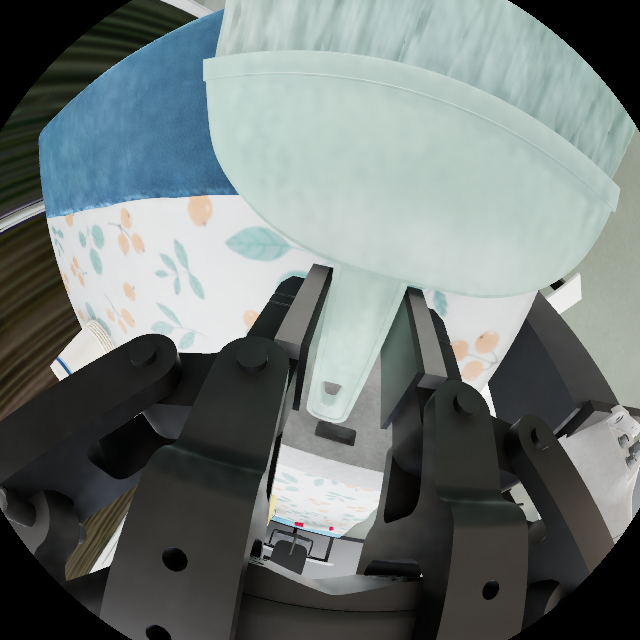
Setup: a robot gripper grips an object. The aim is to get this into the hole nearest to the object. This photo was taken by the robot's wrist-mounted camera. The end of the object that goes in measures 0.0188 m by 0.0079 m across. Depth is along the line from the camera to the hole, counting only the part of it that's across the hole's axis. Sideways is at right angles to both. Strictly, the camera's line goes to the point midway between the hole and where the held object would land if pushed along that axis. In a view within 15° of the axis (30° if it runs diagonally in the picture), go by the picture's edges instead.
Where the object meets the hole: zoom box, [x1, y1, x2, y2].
[210, 290, 440, 520]
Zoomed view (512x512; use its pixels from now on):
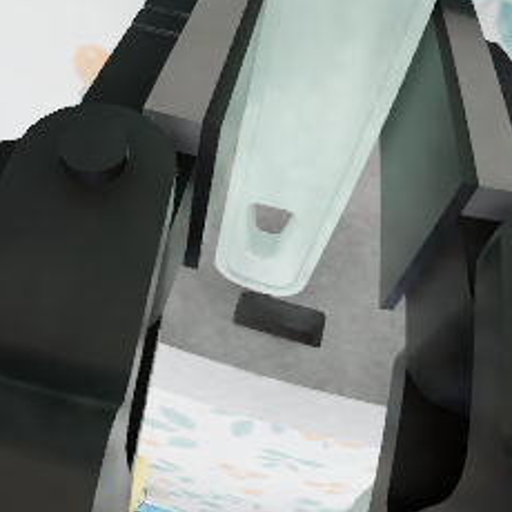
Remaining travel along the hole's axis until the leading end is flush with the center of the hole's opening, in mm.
15 mm
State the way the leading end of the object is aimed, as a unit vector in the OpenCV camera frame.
[-0.17, 0.76, 0.63]
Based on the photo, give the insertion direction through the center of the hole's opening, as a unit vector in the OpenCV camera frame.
[-0.17, 0.79, 0.59]
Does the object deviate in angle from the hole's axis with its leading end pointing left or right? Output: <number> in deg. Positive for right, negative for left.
-1
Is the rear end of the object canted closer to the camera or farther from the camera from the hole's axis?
Closer
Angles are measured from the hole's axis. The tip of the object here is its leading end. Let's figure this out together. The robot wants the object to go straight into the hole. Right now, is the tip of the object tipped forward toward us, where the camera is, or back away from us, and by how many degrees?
Back away from us, 3 degrees.
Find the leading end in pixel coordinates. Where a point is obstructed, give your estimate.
[257, 275]
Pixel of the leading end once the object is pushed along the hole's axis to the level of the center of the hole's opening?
[245, 309]
